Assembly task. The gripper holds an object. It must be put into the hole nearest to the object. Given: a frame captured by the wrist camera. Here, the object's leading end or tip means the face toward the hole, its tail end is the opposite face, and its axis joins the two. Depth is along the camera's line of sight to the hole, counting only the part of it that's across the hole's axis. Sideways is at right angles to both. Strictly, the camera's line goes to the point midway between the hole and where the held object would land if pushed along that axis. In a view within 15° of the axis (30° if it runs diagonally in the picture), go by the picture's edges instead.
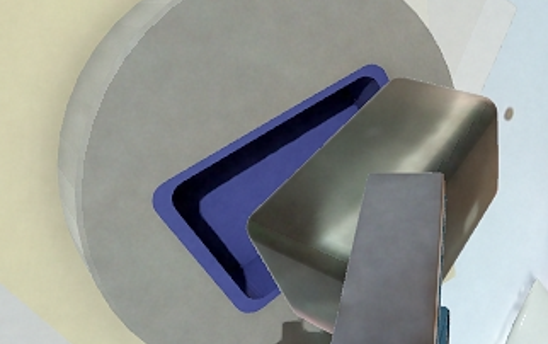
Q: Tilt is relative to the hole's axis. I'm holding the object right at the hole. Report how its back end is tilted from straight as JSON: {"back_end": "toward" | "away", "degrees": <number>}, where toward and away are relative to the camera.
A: {"back_end": "away", "degrees": 22}
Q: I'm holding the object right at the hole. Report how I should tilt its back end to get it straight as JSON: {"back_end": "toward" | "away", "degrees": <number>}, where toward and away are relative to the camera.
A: {"back_end": "toward", "degrees": 22}
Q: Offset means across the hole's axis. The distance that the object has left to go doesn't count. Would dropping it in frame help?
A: Yes
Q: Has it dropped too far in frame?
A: No
